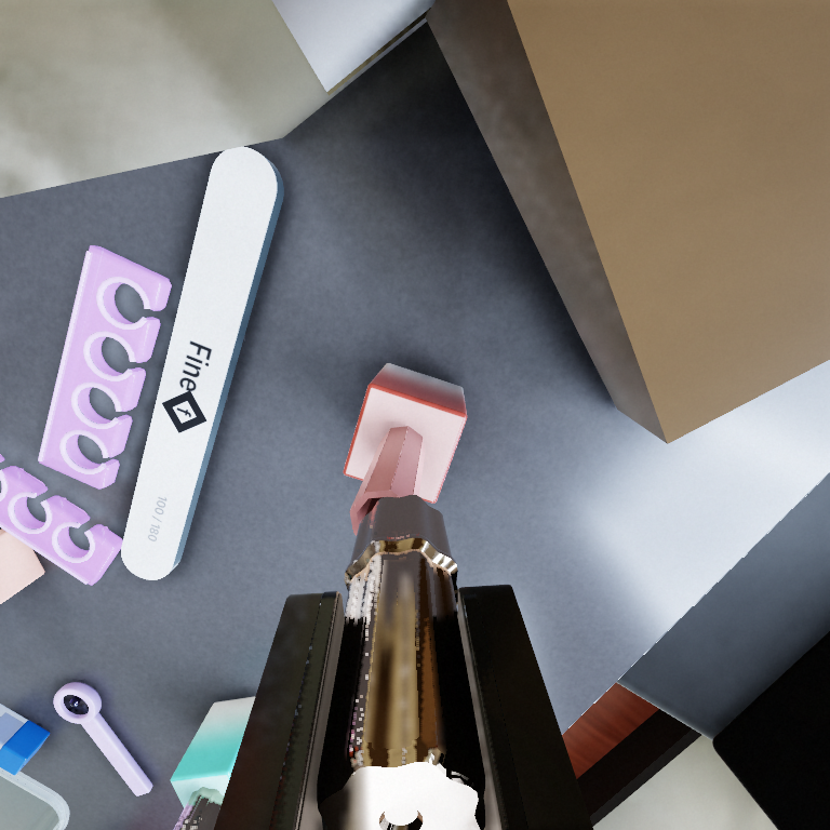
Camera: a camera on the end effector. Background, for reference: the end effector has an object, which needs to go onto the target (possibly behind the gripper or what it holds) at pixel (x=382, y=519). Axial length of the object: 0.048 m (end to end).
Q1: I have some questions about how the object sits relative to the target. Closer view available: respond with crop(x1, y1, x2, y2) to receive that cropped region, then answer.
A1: crop(220, 430, 550, 760)
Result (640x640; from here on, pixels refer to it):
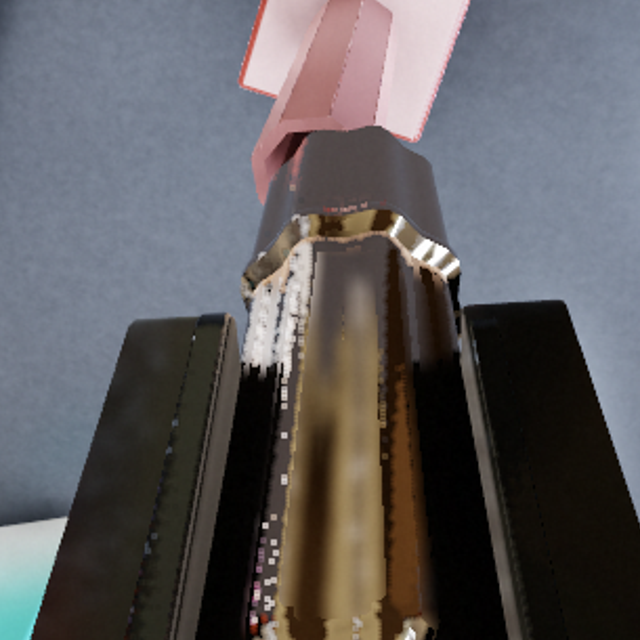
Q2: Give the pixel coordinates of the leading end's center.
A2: (354, 200)
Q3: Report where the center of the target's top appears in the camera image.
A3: (313, 173)
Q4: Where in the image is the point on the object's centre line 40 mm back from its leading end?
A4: (351, 596)
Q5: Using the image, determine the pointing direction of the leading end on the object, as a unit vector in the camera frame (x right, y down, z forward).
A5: [-0.02, -0.29, 0.96]
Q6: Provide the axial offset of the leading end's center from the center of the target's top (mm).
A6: 4.5 mm
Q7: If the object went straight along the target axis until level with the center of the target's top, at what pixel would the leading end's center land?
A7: (358, 178)
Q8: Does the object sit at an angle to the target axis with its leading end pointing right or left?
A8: left
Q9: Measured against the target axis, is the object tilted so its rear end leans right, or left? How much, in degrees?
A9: right, 5°
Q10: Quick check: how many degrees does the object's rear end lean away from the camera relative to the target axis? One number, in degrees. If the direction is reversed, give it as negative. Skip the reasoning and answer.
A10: 0
